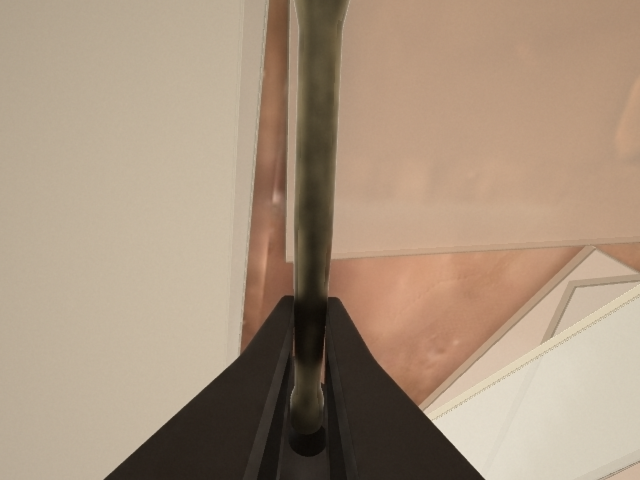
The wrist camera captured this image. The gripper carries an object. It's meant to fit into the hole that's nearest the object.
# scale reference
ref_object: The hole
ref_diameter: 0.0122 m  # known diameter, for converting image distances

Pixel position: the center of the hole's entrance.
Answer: [307, 437]
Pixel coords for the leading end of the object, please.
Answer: [306, 422]
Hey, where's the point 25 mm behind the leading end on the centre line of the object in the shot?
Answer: [308, 356]
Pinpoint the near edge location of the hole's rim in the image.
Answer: [306, 456]
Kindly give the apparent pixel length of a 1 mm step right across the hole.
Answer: 3.2
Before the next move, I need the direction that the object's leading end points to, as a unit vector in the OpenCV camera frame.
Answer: [-0.04, 0.93, 0.37]
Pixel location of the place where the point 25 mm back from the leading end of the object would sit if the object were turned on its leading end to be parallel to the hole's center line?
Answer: [311, 364]
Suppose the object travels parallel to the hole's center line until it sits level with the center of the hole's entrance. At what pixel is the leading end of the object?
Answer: [305, 432]
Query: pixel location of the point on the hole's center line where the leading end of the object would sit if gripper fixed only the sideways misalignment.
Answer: [308, 427]
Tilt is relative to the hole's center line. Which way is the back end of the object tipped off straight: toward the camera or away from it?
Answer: The back end is tipped away from the camera.
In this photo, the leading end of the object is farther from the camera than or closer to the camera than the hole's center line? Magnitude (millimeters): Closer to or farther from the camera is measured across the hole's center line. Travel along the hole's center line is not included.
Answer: 2 mm farther
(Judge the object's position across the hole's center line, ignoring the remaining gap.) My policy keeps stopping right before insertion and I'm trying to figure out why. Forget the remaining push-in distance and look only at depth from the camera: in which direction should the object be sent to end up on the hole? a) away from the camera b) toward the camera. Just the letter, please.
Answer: b
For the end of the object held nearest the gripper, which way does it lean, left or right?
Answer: left
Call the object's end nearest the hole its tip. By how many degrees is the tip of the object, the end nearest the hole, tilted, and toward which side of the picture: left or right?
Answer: 2.0° to the right
